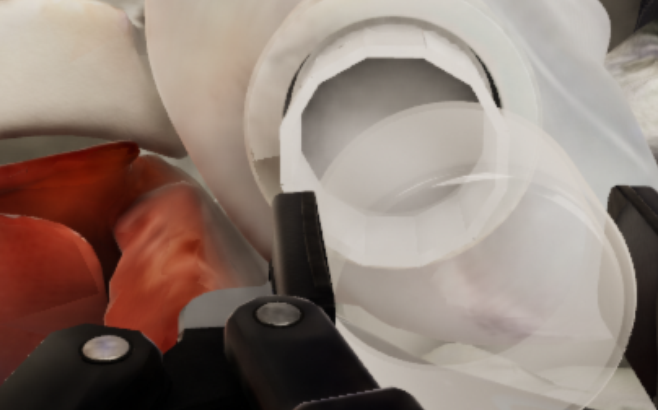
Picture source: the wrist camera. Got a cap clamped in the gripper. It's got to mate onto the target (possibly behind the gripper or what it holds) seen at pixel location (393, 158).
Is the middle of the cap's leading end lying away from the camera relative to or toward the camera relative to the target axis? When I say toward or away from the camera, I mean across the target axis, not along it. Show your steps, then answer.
Leading end at (448, 241), target at (393, 158)
Gap along the axis ≈ 16.4 mm
Pushed straight on, it lands at (442, 211)
Its miss has a component of 58.0 px away from the camera
Scale that way ≈ 5.62 px/mm
Offset = 58.0 / 5.62 = 10.3 mm
Final answer: away
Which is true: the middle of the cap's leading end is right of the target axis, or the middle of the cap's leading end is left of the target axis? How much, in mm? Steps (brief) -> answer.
Leading end at (448, 241), target at (393, 158)
Gap along the axis ≈ 16.4 mm
Pushed straight on, it lands at (442, 211)
Its miss has a component of 42.4 px right
Scale that way ≈ 5.86 px/mm
Offset = 42.4 / 5.86 = 7.2 mm
Final answer: right, 7.2 mm
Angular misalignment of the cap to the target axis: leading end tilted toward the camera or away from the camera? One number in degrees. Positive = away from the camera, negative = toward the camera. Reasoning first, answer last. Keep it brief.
If it were straight, the cap would be seen about 18° from end-on
It's seen about 25° from end-on
Its rear end leans 25 - 18 = 7° away from the camera, so its leading end points toward the camera
Final answer: -7
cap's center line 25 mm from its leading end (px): (480, 314)
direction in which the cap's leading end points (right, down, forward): [-0.02, -0.30, 0.95]
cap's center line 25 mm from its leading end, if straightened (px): (458, 297)
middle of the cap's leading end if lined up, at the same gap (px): (394, 183)
